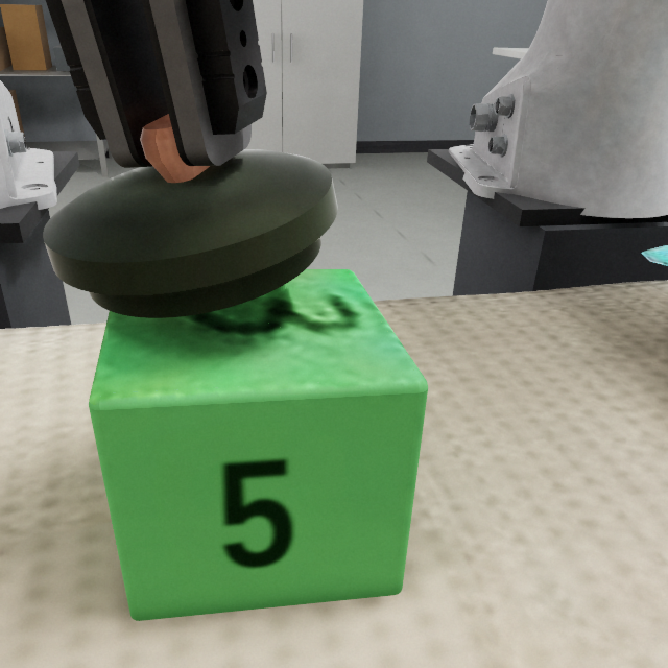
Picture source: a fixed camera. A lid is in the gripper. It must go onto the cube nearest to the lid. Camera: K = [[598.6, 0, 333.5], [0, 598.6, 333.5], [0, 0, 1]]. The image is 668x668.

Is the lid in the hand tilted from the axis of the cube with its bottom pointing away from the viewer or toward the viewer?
away

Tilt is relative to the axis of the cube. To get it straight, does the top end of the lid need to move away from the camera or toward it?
Away

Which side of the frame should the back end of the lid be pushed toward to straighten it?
Right

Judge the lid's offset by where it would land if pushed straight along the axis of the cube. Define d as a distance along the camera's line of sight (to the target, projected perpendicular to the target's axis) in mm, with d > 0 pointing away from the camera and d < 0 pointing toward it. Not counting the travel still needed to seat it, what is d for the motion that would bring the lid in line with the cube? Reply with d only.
-9
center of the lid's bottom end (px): [206, 256]
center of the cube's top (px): [249, 316]
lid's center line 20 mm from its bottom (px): [185, 175]
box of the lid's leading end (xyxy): [88, 210, 320, 317]
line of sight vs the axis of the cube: 63°
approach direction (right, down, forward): [-0.03, 0.88, 0.48]
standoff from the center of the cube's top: 12 mm
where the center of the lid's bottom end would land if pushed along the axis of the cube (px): [210, 301]
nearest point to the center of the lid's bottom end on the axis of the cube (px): [247, 269]
